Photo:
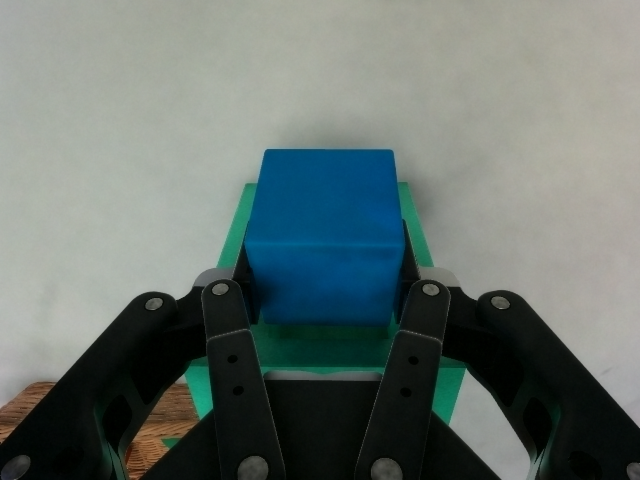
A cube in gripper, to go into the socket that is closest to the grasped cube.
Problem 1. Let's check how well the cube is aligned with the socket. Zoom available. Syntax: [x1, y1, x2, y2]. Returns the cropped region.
[170, 180, 450, 460]
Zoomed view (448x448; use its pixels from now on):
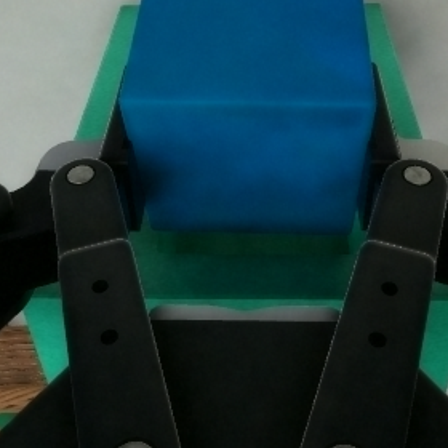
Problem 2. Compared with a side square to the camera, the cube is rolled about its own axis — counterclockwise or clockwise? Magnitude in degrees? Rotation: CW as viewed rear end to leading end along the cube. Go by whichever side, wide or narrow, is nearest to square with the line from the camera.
Clockwise, 3°
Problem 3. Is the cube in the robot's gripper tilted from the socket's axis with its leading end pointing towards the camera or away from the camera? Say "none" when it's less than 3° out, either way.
Away
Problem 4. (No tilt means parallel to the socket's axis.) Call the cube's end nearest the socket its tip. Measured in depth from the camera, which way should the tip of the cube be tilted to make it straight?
Toward the camera
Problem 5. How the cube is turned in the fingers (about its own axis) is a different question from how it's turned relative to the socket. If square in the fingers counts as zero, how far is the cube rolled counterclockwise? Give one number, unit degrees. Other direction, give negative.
-1
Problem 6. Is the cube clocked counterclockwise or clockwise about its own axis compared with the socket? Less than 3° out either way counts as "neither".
neither
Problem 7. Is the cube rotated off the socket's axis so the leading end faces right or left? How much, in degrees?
0°
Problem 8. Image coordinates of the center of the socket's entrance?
[262, 180]
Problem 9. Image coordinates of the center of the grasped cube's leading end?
[253, 154]
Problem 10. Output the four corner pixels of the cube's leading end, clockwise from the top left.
[172, 86], [340, 88], [352, 238], [149, 233]
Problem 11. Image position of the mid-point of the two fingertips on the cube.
[251, 87]
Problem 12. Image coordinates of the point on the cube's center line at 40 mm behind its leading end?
[251, 48]
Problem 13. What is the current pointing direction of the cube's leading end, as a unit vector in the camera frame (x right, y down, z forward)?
[0.03, 0.67, 0.74]
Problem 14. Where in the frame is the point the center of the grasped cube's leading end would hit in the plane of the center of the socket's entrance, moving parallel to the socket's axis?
[253, 180]
